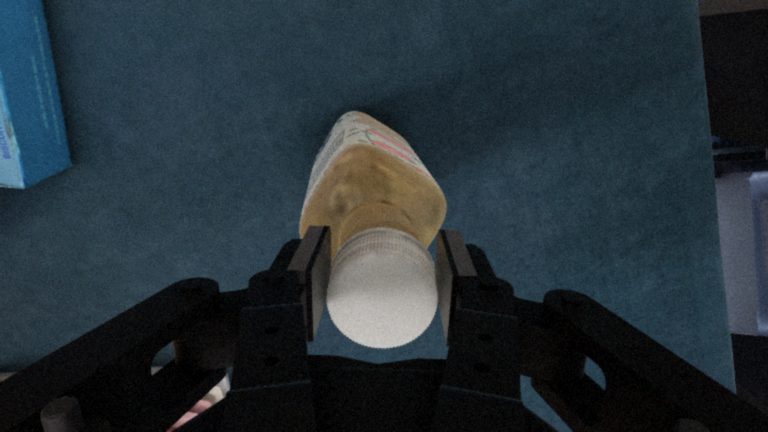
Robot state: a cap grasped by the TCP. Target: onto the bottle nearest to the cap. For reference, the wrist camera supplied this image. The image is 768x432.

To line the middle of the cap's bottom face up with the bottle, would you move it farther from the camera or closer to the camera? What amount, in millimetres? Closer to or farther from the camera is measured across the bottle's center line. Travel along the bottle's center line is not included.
3.1 mm closer
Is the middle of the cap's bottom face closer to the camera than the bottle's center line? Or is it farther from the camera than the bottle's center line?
farther
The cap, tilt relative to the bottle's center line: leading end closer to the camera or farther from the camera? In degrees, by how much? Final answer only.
1° farther
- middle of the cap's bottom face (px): [382, 276]
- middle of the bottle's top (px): [381, 259]
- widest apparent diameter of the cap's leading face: 105 px
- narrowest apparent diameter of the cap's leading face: 94 px
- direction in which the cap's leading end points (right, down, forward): [0.02, -0.33, 0.95]
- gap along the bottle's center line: 7.5 mm
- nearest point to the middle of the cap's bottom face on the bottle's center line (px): [383, 268]
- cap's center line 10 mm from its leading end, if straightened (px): [385, 289]
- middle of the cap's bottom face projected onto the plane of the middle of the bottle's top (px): [381, 267]
